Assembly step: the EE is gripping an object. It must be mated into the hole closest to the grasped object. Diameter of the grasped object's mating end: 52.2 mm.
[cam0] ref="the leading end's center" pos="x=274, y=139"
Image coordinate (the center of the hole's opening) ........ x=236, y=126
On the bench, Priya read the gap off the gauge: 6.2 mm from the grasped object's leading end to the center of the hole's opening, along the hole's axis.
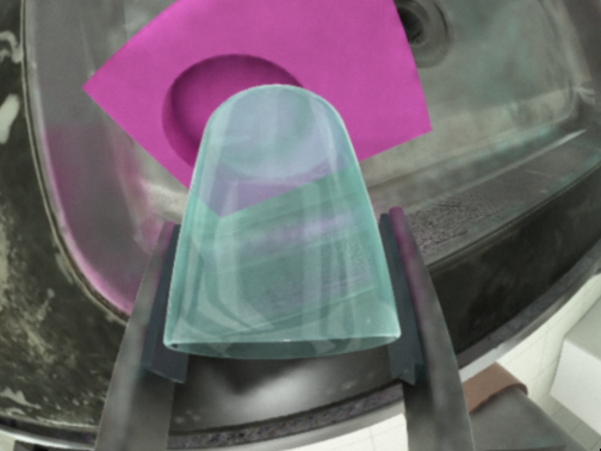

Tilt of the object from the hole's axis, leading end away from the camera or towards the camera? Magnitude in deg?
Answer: 7.3° towards
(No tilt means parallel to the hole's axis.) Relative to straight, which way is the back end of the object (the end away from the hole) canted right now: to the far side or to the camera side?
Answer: Far side
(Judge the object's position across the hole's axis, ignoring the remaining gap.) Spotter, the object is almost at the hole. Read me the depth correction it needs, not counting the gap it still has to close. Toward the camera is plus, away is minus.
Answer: +0.8 mm
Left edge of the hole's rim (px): x=162, y=125
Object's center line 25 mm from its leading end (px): x=277, y=196
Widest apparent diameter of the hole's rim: 153 px
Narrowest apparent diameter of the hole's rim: 126 px
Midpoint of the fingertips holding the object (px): x=283, y=240
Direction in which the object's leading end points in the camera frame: [-0.01, -0.79, 0.61]
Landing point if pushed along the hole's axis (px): x=274, y=129
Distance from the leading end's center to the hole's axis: 14.3 mm
